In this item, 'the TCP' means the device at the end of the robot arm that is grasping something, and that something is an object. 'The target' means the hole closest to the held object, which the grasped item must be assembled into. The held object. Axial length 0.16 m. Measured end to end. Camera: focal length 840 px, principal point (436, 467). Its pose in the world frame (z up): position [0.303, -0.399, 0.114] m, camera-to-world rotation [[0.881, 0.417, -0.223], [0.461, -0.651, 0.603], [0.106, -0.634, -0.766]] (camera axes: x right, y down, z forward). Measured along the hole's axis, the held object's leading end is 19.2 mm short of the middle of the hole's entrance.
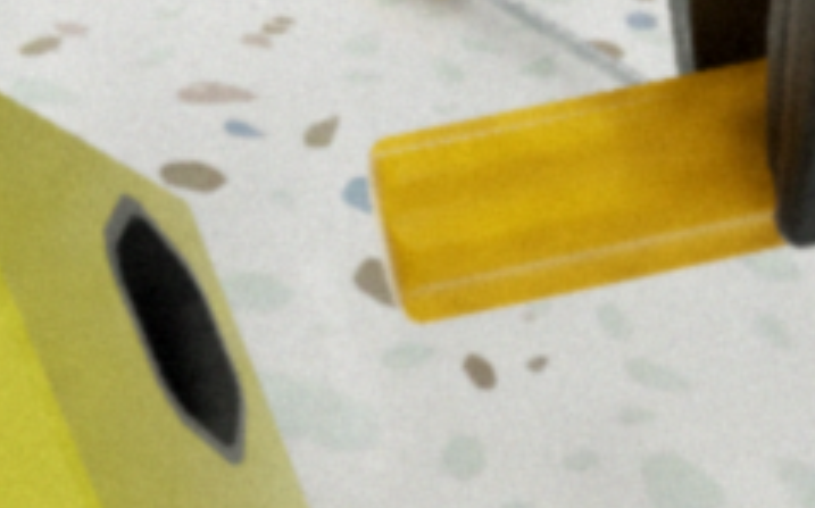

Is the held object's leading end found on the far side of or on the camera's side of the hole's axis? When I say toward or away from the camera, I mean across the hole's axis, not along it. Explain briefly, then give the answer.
Leading end at (380, 238), hole at (185, 332)
Gap along the axis ≈ 19.2 mm
Pushed straight in, it lands at (199, 309)
Its miss has a component of 21.6 px away from the camera
Scale that way ≈ 2.9 px/mm
Offset = 21.6 / 2.9 = 7.4 mm
Answer: far side
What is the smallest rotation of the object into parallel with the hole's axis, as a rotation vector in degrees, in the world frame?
[7, -8, 1]
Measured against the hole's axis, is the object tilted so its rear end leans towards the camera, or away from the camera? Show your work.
If it were straight, the object would be seen about 88° from end-on
It's seen about 93° from end-on
Its rear end leans 93 - 88 = 5° away from the camera, so its leading end points towards the camera
Answer: away
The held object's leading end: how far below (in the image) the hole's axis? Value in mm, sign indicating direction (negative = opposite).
-1.5
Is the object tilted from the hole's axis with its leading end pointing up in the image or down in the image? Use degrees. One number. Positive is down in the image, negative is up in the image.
-9
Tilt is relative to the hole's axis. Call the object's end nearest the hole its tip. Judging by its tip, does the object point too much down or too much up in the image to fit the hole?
up
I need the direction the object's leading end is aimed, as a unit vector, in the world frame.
[-0.75, -0.63, -0.20]
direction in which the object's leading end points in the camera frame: [-0.97, 0.22, -0.06]
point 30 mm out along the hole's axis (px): (498, 210)
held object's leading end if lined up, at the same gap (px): (383, 255)
